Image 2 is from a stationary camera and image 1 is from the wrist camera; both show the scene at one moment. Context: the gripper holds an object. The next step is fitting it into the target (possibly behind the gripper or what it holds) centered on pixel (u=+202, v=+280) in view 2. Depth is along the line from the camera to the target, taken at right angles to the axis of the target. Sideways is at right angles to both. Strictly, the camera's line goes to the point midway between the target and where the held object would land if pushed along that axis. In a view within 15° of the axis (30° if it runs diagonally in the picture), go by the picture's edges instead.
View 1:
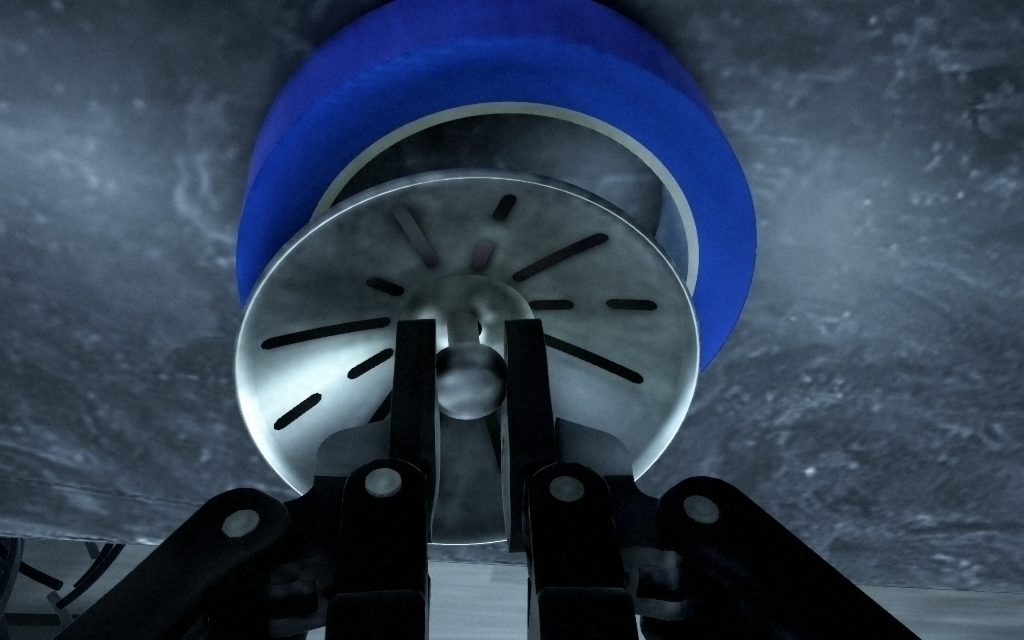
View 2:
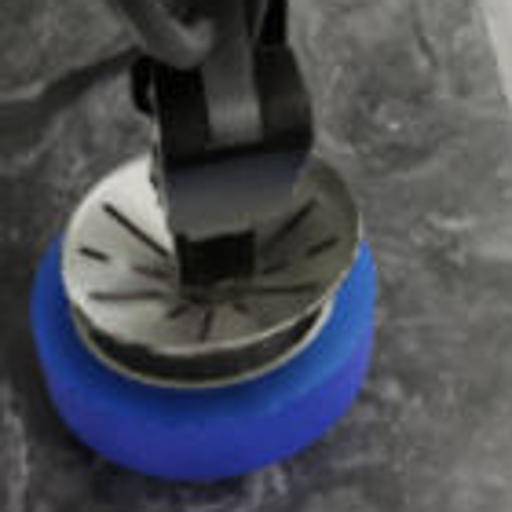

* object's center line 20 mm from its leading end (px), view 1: (473, 391)
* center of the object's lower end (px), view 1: (467, 328)
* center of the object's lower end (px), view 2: (216, 274)

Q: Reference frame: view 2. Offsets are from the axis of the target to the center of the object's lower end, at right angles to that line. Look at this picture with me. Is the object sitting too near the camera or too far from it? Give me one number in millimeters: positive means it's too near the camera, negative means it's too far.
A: +7.1 mm
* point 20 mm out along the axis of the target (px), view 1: (510, 348)

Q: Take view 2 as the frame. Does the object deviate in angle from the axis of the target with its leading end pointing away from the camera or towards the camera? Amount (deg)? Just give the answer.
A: away, 0.9°
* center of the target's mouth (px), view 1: (501, 285)
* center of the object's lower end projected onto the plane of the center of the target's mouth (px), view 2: (218, 296)

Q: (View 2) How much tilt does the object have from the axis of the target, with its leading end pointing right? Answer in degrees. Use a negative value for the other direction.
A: 3.8

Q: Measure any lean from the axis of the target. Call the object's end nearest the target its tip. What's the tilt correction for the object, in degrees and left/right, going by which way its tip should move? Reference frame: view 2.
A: 3.8° left
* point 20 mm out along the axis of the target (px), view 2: (197, 230)
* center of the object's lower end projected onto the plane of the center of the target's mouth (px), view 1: (464, 300)

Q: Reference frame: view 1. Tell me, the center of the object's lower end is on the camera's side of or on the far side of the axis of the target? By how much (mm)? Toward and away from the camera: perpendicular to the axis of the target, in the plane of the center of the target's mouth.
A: far side, 2.8 mm
